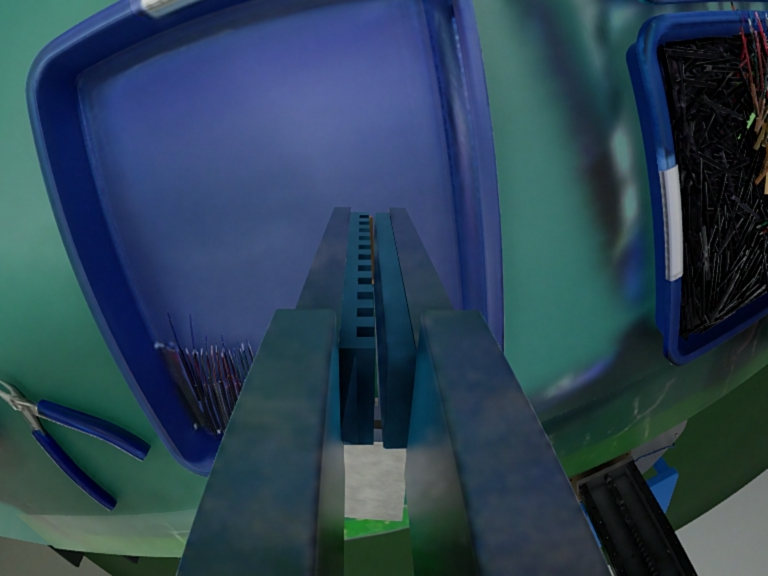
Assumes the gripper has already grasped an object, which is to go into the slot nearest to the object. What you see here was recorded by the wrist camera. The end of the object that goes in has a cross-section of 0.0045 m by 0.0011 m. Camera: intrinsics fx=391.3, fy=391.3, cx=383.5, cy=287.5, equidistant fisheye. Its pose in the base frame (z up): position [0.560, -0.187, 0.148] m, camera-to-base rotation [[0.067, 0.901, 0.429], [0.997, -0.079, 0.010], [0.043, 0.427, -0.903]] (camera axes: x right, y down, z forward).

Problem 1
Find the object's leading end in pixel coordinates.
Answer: (370, 404)
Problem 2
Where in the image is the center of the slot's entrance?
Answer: (373, 424)
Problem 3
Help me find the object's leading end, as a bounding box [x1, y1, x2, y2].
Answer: [362, 402, 378, 406]
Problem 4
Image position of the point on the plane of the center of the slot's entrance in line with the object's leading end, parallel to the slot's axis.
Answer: (370, 406)
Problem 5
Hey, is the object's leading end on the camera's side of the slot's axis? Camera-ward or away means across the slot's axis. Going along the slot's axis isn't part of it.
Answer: No
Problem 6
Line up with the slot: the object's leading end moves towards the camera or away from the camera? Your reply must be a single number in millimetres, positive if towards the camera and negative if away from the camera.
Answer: 7.1
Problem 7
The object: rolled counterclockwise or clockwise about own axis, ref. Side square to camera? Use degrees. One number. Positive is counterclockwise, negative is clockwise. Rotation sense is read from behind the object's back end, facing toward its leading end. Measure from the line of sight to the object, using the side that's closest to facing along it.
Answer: -15
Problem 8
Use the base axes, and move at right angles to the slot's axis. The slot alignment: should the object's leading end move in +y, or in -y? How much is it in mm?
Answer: 0.8 mm +y
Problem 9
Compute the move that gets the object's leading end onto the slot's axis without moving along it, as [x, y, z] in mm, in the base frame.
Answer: [0.1, 0.8, 7.2]
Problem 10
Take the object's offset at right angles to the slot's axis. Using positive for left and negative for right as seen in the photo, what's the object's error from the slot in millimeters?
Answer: +0.9 mm
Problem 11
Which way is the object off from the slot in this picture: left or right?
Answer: left
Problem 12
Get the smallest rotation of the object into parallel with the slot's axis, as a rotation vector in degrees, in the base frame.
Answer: [0, -2, -1]
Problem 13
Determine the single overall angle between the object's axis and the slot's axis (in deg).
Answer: 2
